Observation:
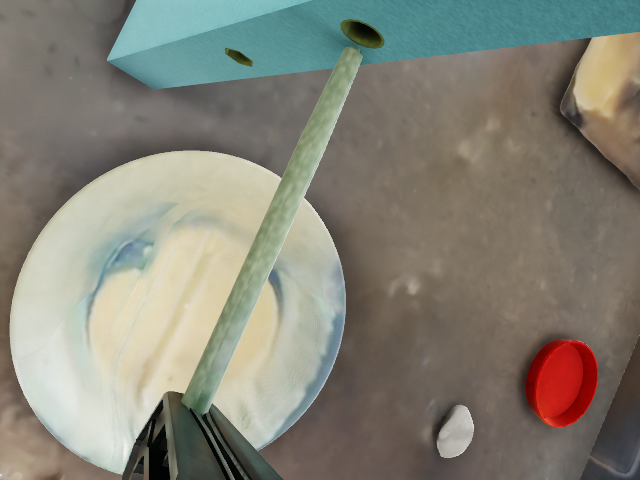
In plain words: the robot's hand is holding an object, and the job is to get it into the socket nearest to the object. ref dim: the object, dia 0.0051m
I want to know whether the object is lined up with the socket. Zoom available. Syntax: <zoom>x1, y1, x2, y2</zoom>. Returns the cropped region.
<zoom>230, 0, 440, 210</zoom>
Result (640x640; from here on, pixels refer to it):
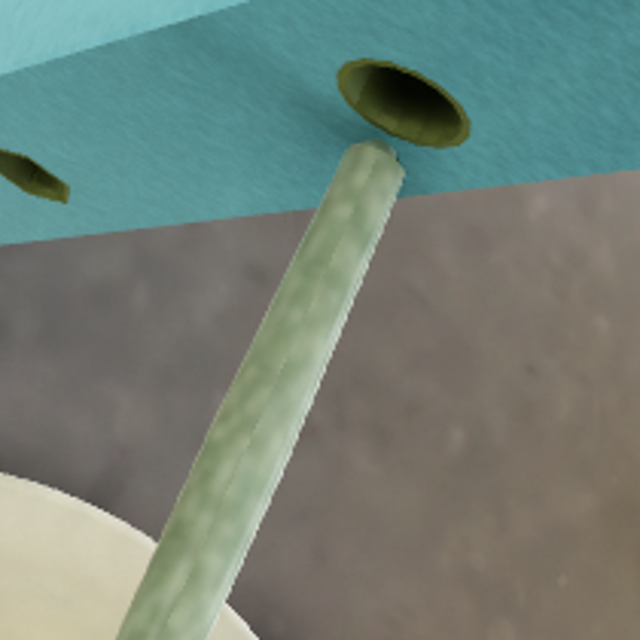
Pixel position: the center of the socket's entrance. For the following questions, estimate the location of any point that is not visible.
[403, 105]
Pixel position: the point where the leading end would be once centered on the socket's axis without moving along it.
[401, 108]
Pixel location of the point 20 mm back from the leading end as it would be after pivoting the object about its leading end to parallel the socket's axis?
[253, 434]
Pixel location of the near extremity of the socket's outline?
[416, 76]
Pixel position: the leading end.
[381, 148]
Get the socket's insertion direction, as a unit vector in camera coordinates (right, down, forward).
[0.40, -0.91, 0.09]
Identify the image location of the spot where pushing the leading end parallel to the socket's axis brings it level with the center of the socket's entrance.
[383, 145]
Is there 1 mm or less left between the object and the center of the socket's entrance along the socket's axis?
Yes
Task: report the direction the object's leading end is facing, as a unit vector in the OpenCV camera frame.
[0.40, -0.91, 0.08]
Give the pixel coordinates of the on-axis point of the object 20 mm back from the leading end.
[253, 435]
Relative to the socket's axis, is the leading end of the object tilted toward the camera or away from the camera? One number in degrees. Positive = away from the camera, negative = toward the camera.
-1
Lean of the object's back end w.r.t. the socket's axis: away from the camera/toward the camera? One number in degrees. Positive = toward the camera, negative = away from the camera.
-1
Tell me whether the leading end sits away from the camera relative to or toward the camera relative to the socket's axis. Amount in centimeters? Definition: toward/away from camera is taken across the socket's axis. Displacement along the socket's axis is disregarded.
0.60 cm away
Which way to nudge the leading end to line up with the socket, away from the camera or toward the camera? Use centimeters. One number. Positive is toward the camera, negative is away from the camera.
0.60
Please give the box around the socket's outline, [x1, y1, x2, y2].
[344, 64, 461, 143]
